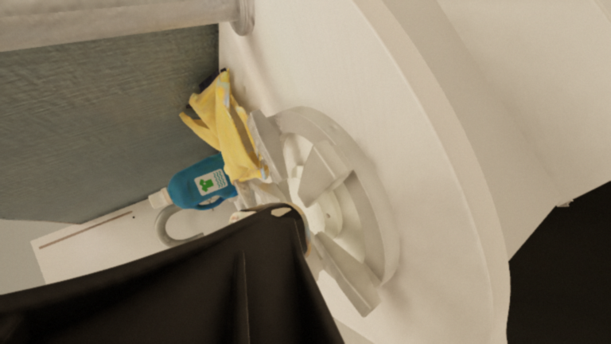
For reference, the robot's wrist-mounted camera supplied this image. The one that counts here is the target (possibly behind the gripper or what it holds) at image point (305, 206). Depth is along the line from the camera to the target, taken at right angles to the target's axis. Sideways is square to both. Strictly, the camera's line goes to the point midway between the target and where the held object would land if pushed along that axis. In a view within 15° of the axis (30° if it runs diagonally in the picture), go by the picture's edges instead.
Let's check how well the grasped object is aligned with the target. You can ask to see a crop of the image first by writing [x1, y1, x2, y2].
[230, 110, 440, 320]
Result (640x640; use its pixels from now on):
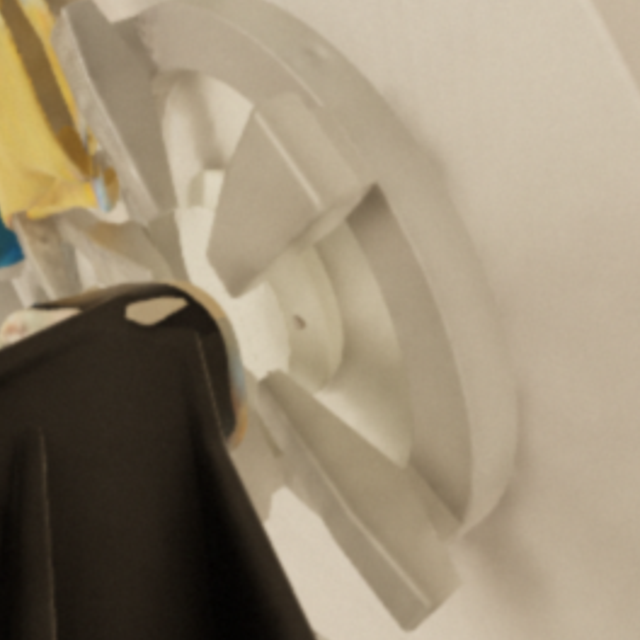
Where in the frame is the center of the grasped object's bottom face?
(180, 365)
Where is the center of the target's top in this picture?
(229, 295)
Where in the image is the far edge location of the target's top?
(203, 311)
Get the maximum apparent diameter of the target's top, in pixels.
195 px
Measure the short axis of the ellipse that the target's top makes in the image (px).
69 px
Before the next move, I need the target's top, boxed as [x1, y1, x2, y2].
[179, 207, 288, 381]
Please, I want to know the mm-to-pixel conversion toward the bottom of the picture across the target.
4.5
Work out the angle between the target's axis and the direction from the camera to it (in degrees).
69°
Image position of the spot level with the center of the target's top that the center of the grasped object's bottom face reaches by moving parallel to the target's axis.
(296, 299)
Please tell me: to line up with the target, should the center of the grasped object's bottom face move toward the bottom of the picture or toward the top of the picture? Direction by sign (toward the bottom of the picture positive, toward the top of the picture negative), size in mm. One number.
-7
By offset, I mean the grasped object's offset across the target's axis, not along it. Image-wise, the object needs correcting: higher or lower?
Higher
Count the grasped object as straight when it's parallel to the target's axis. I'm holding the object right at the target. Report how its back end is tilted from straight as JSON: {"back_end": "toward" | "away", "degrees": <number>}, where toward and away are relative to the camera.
{"back_end": "toward", "degrees": 28}
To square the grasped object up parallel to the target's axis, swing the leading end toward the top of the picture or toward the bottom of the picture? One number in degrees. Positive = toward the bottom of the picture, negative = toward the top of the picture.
-1
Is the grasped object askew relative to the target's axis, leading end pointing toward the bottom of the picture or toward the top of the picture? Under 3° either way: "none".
none
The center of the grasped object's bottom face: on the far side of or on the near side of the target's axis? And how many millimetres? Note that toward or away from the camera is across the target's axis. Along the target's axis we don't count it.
Near side, 29 mm
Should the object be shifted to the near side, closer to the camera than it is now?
No
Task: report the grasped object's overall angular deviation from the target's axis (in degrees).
28°
